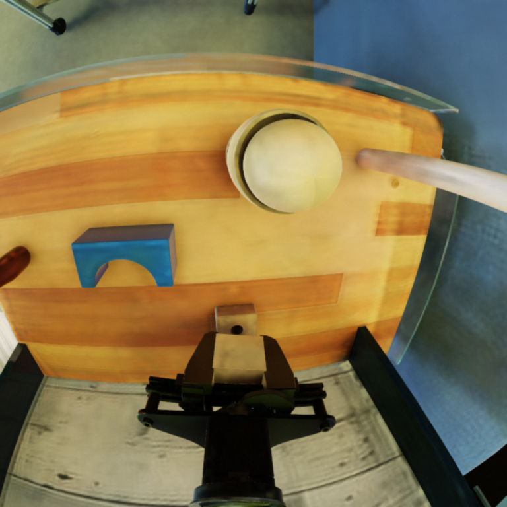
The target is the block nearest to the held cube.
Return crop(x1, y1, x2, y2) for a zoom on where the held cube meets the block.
crop(170, 270, 300, 400)
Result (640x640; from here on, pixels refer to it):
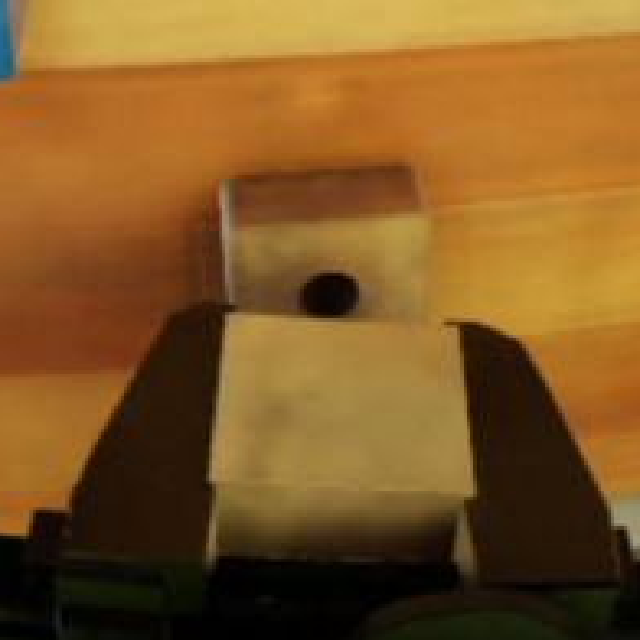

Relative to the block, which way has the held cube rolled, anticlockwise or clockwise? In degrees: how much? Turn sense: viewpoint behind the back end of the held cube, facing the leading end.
Clockwise, 4 deg

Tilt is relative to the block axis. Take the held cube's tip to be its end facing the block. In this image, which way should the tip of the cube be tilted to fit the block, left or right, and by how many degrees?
Left, 8 degrees

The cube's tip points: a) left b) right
b

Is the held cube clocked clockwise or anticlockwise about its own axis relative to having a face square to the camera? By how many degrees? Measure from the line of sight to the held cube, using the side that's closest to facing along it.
Clockwise, 3 deg

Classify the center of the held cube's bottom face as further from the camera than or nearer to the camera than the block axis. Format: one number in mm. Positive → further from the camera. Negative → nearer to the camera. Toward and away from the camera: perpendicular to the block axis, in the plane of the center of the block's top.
-3.0

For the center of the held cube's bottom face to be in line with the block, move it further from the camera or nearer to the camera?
Further

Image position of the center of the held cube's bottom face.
[335, 396]

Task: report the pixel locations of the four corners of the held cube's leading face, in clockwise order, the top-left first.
[226, 311], [458, 324], [434, 470], [224, 459]

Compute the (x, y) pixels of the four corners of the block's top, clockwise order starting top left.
[223, 231], [434, 214], [428, 360], [235, 378]

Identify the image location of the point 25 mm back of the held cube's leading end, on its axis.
[335, 540]

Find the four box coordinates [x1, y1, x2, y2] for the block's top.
[223, 214, 434, 378]

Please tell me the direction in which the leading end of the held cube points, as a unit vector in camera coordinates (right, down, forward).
[-0.04, -0.41, 0.91]

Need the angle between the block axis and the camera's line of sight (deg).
41 deg

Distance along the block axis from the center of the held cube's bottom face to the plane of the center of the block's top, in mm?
23.2 mm

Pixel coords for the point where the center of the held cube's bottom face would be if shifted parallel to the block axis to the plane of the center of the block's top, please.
[314, 288]

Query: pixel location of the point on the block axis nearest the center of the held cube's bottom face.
[353, 408]
